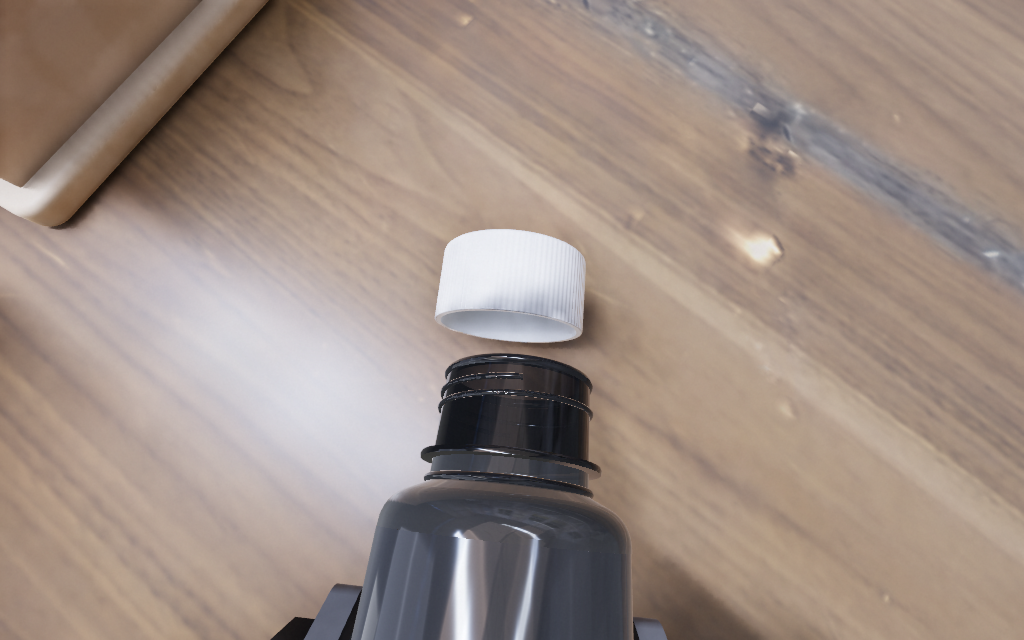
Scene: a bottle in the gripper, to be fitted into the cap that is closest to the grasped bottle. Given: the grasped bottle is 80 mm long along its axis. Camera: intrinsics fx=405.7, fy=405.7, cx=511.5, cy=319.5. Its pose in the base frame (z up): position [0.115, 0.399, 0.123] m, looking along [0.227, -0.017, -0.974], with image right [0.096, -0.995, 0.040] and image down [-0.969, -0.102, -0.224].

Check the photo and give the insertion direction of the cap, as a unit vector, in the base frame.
[1.00, 0.00, 0.00]

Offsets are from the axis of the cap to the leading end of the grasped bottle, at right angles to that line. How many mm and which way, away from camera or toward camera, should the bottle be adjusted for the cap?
8.3 mm away from the camera.

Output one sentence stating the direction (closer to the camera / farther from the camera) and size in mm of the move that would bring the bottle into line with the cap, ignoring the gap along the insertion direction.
Move it 8.3 mm farther from the camera.

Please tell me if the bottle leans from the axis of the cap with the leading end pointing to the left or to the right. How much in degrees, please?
0°

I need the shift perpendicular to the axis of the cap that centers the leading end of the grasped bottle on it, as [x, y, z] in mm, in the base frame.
[0.0, 3.3, -8.4]

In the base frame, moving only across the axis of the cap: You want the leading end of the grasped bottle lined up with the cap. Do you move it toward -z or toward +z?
-z

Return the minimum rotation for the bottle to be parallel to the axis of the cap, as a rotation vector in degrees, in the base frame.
[0, -14, 1]

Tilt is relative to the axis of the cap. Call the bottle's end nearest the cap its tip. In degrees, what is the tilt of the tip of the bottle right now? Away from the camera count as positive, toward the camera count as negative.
+14°
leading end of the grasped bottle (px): x=518, y=379
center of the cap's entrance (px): x=508, y=328
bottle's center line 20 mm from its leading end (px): x=509, y=474
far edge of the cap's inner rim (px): x=508, y=340
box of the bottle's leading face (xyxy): [445, 350, 592, 401]
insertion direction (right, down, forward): [0.10, -0.97, 0.23]
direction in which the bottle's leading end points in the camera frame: [0.10, -0.88, 0.46]
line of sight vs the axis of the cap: 78°
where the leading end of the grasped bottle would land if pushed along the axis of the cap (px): x=523, y=322
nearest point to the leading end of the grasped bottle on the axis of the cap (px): x=503, y=381
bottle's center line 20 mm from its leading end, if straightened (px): x=509, y=474
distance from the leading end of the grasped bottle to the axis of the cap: 9.0 mm
